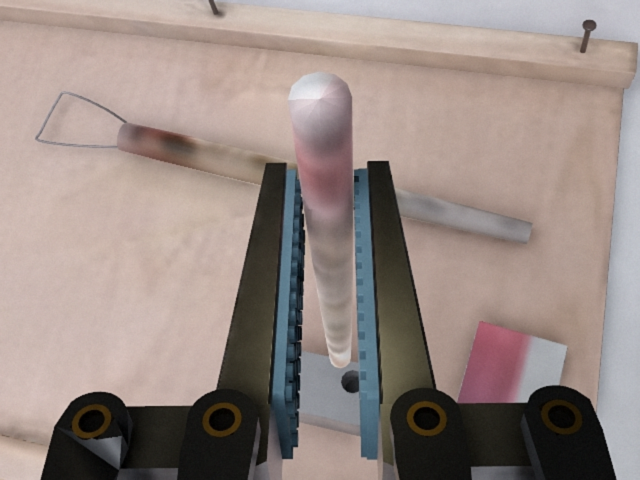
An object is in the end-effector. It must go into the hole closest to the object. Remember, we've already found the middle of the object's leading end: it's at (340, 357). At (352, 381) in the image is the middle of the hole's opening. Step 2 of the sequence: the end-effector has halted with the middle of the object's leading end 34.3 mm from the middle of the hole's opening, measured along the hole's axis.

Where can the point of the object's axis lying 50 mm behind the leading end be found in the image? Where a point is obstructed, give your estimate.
(337, 322)

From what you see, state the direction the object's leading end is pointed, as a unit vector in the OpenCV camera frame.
[0.04, 0.38, 0.92]

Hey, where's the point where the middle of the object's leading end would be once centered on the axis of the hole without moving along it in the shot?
(346, 362)

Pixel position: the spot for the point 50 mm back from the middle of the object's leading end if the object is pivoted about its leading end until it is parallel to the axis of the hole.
(326, 321)

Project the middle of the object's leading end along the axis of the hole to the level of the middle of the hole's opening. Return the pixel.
(347, 377)

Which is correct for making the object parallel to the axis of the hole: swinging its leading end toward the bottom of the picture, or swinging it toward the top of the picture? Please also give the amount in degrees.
down, 1 degree

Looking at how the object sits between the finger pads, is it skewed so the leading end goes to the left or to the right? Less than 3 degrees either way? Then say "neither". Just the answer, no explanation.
neither

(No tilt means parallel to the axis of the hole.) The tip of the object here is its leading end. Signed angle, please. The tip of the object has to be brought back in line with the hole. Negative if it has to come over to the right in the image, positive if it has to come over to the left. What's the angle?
-4°

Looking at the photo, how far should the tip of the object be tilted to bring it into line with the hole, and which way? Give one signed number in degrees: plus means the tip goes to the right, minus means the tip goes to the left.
4°

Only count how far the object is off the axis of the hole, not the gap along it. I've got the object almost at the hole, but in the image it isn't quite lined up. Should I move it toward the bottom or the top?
bottom

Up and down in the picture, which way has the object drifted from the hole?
Up
